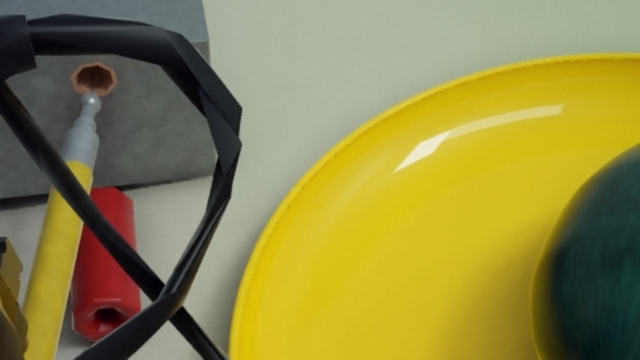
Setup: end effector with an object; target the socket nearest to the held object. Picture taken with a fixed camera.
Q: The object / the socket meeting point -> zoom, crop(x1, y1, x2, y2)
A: crop(20, 10, 170, 160)
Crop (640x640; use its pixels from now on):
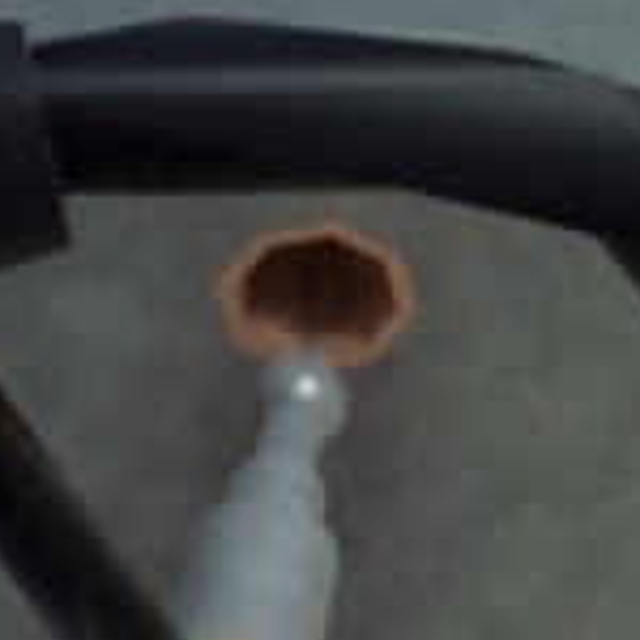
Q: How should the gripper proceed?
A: Tilt the object's back end 11° right and 3° towards the camera, pivoting on its leading end. Move the object 0.6 mm right and 2.4 mm away from the camera. Then push it straight in.
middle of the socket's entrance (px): [316, 298]
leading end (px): [309, 352]
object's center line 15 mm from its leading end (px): [272, 518]
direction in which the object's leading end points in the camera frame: [0.03, -0.73, 0.68]
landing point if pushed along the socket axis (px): [304, 270]
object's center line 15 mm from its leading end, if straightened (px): [319, 508]
